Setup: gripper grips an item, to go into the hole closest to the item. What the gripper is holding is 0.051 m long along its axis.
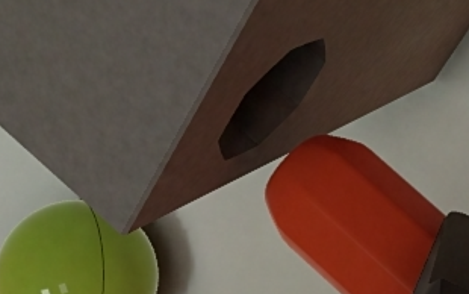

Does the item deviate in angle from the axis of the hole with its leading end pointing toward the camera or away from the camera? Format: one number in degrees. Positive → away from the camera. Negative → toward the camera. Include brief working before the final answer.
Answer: If it were straight, the item would be seen about 75° from end-on
It's seen about 72° from end-on
Its back end leans 75 - 72 = 3° toward the camera, so its leading end points away from the camera
Answer: 3
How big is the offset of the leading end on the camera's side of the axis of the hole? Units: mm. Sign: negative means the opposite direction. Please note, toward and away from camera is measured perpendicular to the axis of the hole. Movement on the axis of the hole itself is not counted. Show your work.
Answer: Leading end at x=293, y=166, hole at x=274, y=99
Gap along the axis ≈ 6.6 mm
Pushed straight in, it lands at x=260, y=137
Its miss has a component of 15.0 px away from the camera
Scale that way ≈ 2.04 px/mm
Offset = 15.0 / 2.04 = 7.4 mm
Answer: -7.4
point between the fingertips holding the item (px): x=436, y=262
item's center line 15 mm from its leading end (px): x=367, y=232
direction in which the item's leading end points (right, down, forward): [-0.75, -0.64, 0.17]
